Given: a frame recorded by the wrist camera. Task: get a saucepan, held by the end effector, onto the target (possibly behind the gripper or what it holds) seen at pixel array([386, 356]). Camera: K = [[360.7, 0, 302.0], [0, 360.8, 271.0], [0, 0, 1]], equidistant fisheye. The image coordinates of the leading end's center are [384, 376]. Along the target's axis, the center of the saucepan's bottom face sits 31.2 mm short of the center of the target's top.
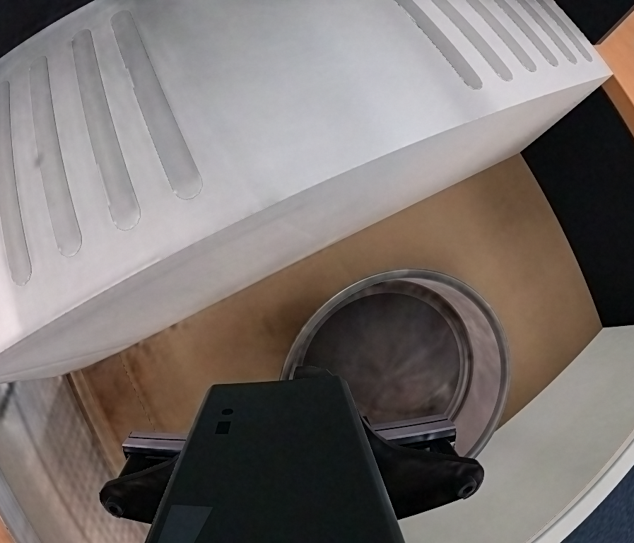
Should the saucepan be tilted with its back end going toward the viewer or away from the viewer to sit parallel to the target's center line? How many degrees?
toward, 4 deg

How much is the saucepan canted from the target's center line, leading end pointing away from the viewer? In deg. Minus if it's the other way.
-4

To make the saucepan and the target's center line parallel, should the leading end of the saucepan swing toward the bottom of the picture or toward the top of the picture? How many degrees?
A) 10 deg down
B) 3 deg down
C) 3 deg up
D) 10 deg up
A

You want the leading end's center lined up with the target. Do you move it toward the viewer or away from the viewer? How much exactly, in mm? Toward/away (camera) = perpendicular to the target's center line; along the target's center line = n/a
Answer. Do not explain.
away, 8 mm

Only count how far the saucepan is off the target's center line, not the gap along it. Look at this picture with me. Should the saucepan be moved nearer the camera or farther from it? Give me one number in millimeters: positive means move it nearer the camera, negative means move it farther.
-8 mm
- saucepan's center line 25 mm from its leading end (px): [403, 394]
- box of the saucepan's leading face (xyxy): [289, 281, 467, 459]
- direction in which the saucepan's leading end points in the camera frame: [-0.08, -0.01, 1.00]
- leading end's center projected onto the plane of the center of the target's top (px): [368, 370]
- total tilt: 11 deg
